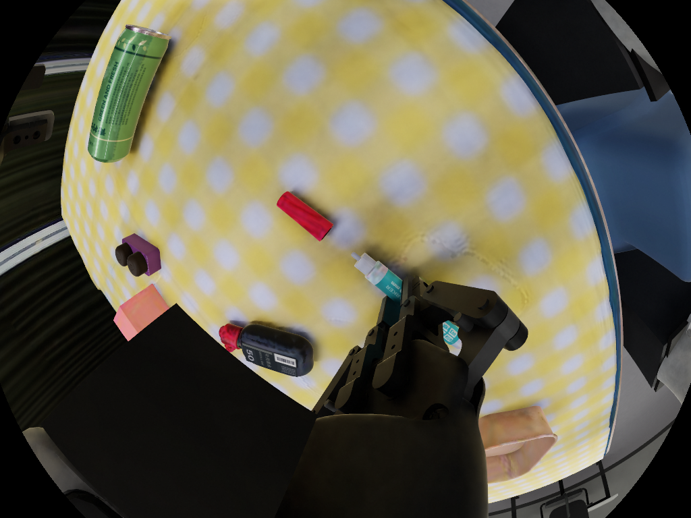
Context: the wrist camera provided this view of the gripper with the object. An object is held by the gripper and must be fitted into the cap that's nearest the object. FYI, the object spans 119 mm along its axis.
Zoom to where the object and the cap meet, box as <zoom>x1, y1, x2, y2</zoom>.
<zoom>280, 200, 410, 330</zoom>
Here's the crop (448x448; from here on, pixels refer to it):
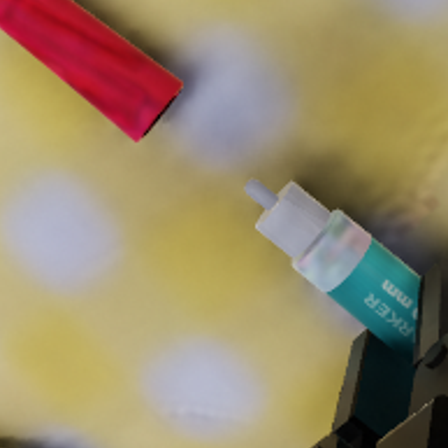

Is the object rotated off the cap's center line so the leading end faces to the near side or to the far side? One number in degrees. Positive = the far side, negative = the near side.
0

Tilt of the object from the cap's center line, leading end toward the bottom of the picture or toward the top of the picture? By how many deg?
1° up
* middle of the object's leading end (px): (246, 182)
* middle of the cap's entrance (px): (160, 113)
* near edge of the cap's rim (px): (159, 112)
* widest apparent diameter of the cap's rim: 64 px
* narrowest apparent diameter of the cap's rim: 3 px
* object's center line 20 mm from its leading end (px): (320, 242)
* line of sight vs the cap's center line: 87°
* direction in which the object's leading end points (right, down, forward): [-0.78, -0.62, -0.08]
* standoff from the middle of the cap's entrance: 22.9 mm
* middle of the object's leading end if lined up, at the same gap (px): (245, 180)
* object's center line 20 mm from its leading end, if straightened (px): (321, 241)
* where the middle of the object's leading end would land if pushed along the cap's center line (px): (159, 113)
